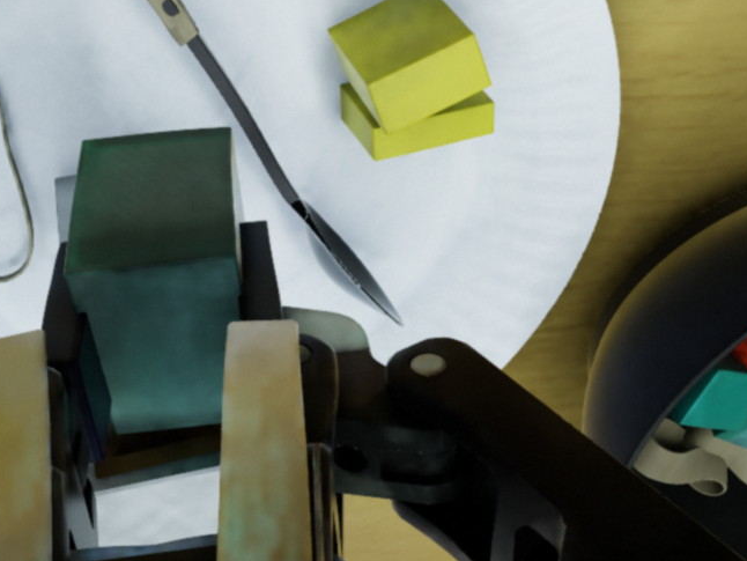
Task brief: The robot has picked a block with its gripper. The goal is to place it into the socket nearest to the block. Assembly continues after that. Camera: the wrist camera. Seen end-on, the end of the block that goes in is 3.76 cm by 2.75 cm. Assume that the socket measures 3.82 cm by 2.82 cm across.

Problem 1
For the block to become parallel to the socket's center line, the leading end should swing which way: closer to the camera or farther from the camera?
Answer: closer

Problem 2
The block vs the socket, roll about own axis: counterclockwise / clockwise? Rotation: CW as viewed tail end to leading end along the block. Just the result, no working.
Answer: clockwise

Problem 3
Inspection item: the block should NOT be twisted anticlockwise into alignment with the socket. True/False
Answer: False

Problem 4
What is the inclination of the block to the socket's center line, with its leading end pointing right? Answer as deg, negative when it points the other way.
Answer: 2

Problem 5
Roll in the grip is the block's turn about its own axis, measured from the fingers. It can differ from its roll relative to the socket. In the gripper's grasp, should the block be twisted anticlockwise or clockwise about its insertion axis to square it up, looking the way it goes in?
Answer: Anticlockwise

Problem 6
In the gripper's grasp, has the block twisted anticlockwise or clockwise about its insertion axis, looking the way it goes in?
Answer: Clockwise

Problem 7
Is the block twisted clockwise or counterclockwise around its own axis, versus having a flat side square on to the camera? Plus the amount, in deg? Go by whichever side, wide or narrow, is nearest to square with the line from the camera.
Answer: clockwise, 10°

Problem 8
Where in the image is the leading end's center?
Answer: [188, 358]

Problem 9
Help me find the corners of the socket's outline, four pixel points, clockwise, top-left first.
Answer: [95, 326], [226, 301], [262, 425], [110, 457]

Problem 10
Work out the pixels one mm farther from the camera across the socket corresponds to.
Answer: 3.4

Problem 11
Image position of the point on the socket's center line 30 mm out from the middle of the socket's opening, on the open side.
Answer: [149, 249]

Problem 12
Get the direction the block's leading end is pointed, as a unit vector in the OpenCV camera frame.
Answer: [0.10, 0.74, 0.67]

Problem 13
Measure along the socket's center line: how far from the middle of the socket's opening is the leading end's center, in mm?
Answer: 3 mm

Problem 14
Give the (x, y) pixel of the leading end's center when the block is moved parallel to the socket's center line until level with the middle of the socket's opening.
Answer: [190, 369]

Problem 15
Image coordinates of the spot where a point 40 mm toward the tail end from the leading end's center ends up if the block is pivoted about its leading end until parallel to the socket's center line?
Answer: [157, 184]
